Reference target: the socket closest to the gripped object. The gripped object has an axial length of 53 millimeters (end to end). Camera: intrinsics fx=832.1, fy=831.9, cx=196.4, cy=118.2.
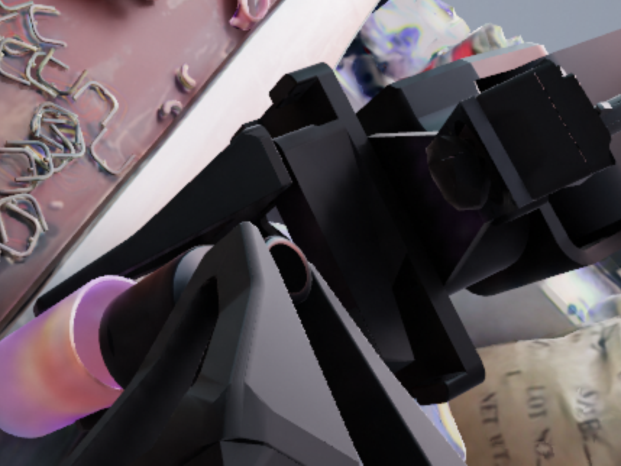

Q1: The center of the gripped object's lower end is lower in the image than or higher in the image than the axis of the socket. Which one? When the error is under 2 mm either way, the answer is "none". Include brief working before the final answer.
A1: Leading end at (146, 344), socket at (122, 333)
Gap along the axis ≈ 12.3 mm
Pushed straight in, it lands at (121, 357)
Its miss has a component of 20.7 px toward the bottom of the picture
Scale that way ≈ 4.01 px/mm
Offset = 20.7 / 4.01 = 5.2 mm
=> lower

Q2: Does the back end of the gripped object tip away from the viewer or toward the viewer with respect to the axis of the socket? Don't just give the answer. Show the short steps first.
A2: If it were straight, the gripped object would be seen about 35° from end-on
It's seen about 37° from end-on
Its back end leans 37 - 35 = 2° away from the viewer, so its leading end points toward the viewer
=> away

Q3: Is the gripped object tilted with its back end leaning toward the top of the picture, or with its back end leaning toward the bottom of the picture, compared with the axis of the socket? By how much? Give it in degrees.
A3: 1 degree up

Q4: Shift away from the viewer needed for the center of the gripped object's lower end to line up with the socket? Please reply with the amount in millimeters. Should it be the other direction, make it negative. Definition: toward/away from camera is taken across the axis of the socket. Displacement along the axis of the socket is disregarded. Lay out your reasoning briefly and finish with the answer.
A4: Leading end at (146, 344), socket at (122, 333)
Gap along the axis ≈ 12.3 mm
Pushed straight in, it lands at (121, 357)
Its miss has a component of 11.3 px toward the viewer
Scale that way ≈ 3.34 px/mm
Offset = 11.3 / 3.34 = 3.4 mm
=> 3.4

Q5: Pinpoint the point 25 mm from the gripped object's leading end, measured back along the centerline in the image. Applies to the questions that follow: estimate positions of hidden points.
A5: (206, 311)

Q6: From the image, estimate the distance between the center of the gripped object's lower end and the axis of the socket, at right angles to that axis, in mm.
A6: 6.2

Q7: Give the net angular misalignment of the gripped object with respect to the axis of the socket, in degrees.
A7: 2
